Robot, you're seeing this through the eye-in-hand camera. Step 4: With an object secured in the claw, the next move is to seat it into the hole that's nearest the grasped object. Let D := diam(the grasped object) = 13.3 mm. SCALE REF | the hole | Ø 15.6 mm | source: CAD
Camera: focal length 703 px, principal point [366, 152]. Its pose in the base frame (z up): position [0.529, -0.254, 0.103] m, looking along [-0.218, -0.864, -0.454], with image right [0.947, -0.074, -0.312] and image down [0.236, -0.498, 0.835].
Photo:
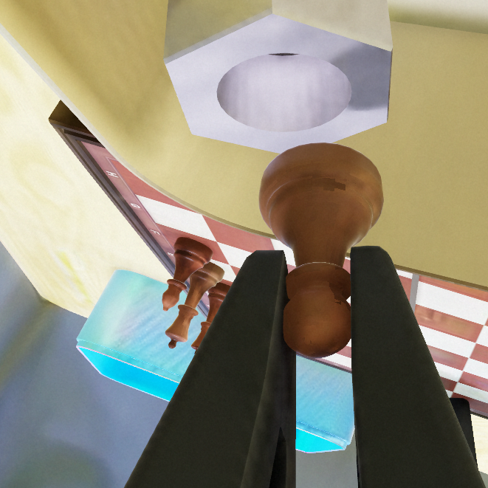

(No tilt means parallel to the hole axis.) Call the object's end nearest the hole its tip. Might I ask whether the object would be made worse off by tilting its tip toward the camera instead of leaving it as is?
No

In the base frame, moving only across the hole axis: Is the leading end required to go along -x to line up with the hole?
Yes

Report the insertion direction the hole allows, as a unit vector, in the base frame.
[-0.39, -0.01, -0.92]

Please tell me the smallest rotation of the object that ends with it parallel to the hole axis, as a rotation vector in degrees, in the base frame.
[14, 1, -6]

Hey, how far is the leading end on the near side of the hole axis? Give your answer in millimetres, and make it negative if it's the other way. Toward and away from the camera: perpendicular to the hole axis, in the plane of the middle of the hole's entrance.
-0.5

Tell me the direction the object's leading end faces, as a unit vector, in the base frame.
[-0.36, -0.27, -0.89]

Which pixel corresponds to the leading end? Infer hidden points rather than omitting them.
[321, 184]

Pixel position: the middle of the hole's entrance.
[285, 95]

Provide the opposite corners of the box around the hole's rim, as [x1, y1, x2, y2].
[217, 53, 351, 131]

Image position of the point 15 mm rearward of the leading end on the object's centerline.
[321, 301]

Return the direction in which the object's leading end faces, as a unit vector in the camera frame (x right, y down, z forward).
[-0.04, -0.70, 0.71]

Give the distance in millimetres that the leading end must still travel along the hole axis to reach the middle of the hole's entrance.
11.6 mm

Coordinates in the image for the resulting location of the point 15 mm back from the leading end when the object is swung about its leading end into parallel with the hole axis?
[328, 318]

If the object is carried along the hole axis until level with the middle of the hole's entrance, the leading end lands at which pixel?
[316, 96]
